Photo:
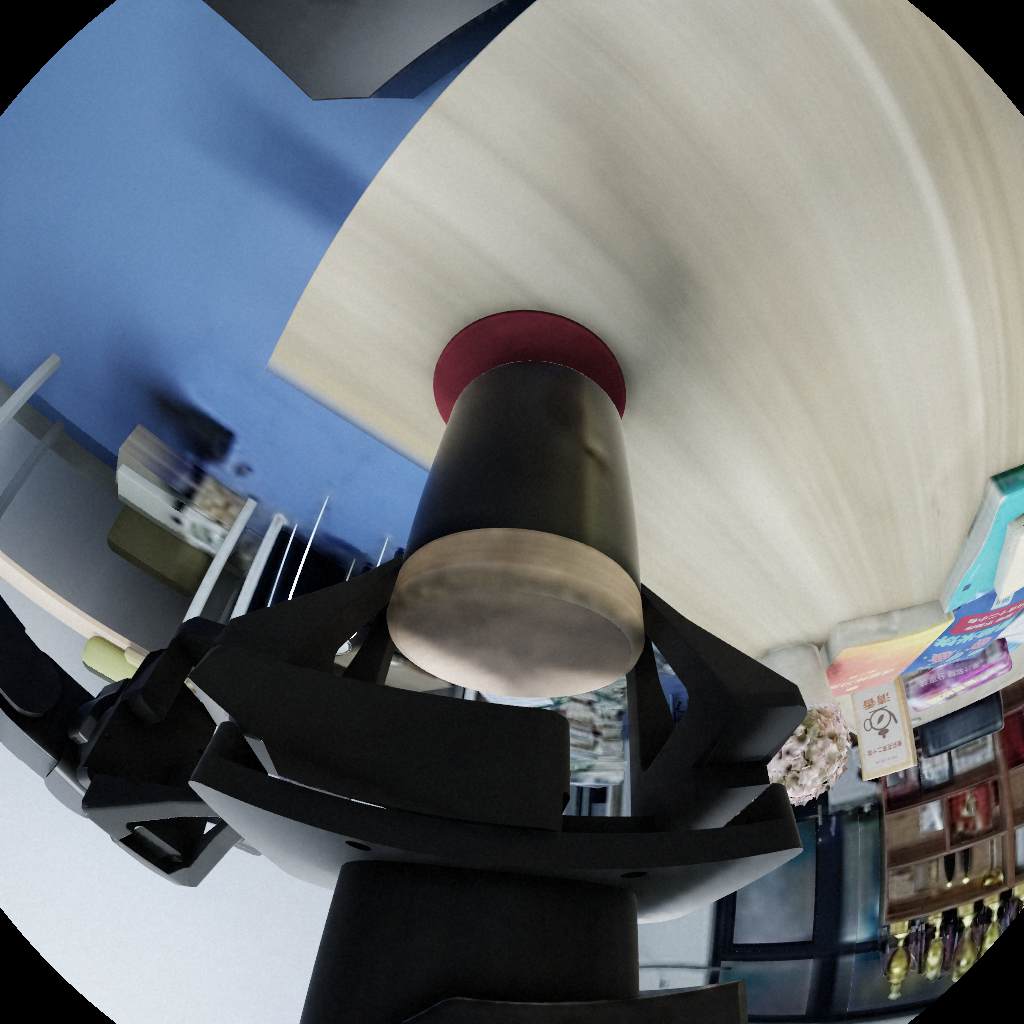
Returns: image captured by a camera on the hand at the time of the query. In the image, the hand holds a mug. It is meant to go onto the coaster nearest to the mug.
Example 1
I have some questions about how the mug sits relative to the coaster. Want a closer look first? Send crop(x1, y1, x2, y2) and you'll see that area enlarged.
crop(250, 230, 790, 770)
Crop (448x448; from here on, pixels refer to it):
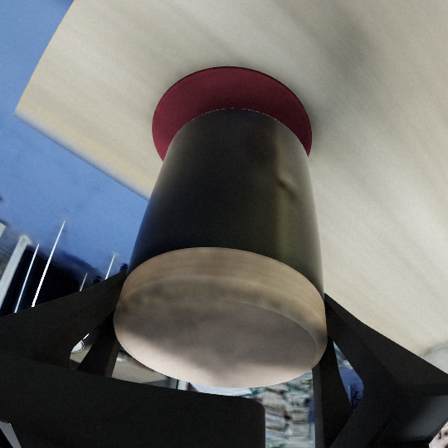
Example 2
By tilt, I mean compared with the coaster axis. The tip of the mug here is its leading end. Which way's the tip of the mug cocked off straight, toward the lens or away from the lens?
Away
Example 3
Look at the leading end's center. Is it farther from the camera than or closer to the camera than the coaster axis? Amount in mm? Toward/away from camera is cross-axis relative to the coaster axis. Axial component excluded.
Farther, 6 mm
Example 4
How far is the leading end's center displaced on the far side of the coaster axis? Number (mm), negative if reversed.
+6
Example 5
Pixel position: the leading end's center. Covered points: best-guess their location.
(237, 173)
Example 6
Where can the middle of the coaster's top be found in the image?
(231, 140)
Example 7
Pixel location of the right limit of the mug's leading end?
(309, 182)
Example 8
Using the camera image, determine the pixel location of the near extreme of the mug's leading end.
(245, 107)
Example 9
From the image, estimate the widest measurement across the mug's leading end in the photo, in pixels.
144 px
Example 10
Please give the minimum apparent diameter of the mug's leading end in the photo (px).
117 px
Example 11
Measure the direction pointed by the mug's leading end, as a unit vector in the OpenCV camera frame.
[0.10, -0.72, 0.69]
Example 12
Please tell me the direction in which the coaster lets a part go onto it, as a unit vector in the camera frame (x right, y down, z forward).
[0.11, -0.77, 0.63]
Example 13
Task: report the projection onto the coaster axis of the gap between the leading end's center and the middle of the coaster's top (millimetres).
22 mm
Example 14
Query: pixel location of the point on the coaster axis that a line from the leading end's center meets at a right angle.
(228, 164)
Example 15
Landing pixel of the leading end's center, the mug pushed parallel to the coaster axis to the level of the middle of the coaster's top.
(239, 149)
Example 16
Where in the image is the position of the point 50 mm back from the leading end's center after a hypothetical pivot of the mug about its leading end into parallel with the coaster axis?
(229, 246)
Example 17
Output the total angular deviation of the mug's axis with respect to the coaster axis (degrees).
4.5 degrees
